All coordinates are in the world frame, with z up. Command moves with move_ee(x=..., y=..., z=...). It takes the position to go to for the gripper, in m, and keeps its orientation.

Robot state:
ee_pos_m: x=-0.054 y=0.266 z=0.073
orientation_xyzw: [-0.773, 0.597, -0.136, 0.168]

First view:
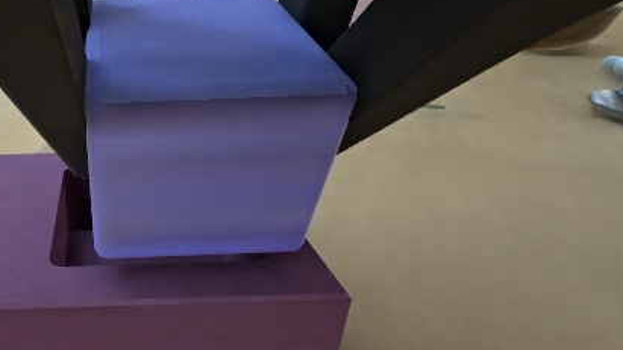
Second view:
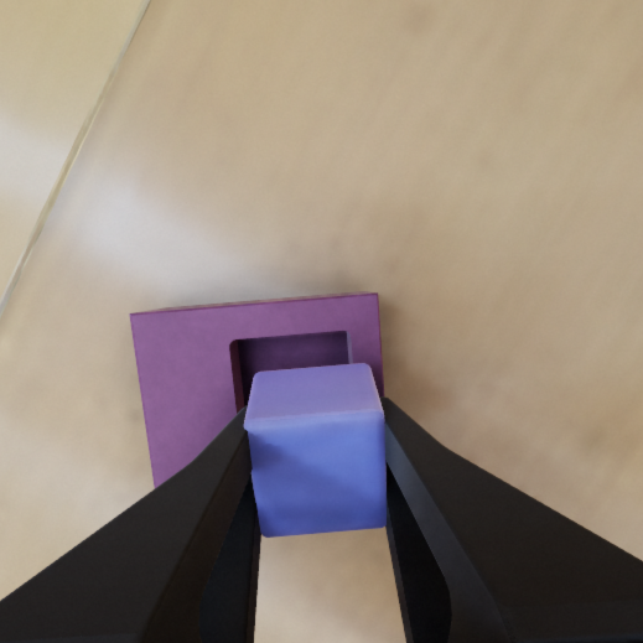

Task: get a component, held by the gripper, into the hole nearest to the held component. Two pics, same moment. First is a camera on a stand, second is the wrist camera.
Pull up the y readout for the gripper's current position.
0.266 m
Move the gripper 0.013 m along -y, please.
move_ee(x=-0.054, y=0.253, z=0.073)
